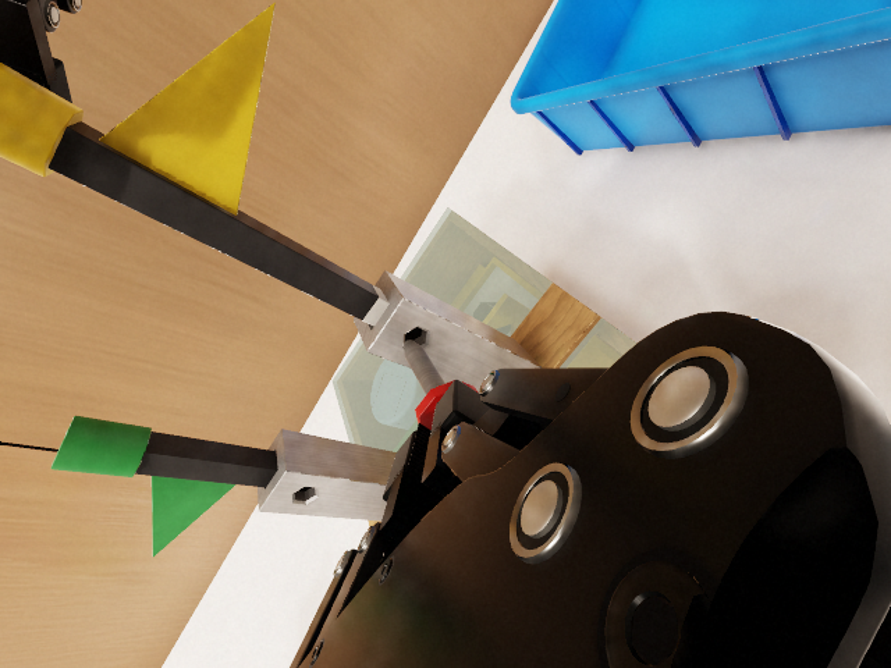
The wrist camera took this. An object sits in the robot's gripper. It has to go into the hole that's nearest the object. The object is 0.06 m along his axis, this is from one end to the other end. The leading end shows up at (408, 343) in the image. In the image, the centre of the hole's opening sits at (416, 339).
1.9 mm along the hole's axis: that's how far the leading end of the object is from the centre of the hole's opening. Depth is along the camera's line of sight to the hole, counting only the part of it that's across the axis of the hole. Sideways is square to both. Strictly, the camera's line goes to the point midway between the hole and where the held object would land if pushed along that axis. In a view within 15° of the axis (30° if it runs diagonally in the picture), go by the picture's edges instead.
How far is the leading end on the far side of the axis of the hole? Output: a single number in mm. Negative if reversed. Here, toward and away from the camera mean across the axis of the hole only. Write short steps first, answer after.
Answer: Leading end at (408, 343), hole at (416, 339)
Gap along the axis ≈ 1.9 mm
Pushed straight in, it lands at (406, 340)
Its miss has a component of 4.2 px to the near side
Scale that way ≈ 2.57 px/mm
Offset = 4.2 / 2.57 = 1.6 mm
Final answer: -1.6
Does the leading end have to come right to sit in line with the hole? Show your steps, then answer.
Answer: Leading end at (408, 343), hole at (416, 339)
Gap along the axis ≈ 1.9 mm
Pushed straight in, it lands at (406, 340)
Its miss has a component of 8.9 px left
Scale that way ≈ 3.29 px/mm
Offset = 8.9 / 3.29 = 2.7 mm
Final answer: yes
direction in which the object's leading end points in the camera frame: [-0.41, -0.56, 0.72]
